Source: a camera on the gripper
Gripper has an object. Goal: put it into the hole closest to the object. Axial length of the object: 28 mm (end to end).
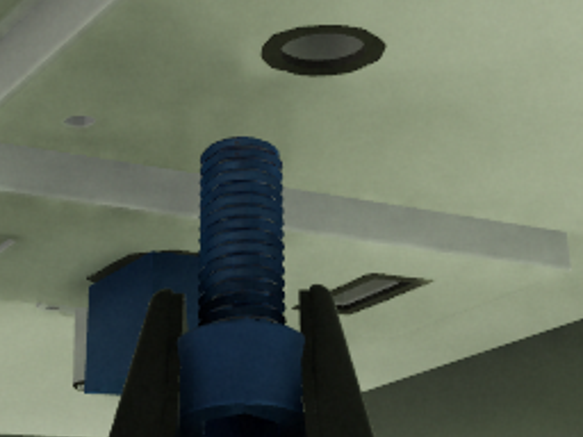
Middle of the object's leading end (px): [241, 157]
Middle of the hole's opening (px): [323, 51]
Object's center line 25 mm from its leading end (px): [242, 396]
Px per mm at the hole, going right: 9.8
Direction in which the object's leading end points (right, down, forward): [-0.03, -0.80, 0.59]
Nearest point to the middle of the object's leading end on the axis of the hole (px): [328, 141]
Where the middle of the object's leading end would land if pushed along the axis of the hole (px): [238, 68]

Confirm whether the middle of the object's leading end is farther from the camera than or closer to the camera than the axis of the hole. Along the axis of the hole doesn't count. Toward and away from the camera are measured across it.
Farther

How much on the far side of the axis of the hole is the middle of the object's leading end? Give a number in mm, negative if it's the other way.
3.5

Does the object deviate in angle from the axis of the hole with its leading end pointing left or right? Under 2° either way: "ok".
ok

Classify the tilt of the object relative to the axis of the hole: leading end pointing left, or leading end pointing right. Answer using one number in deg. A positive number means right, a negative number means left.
1

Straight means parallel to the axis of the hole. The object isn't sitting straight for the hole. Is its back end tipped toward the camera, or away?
Toward

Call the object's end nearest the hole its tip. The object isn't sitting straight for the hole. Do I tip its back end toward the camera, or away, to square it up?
Away
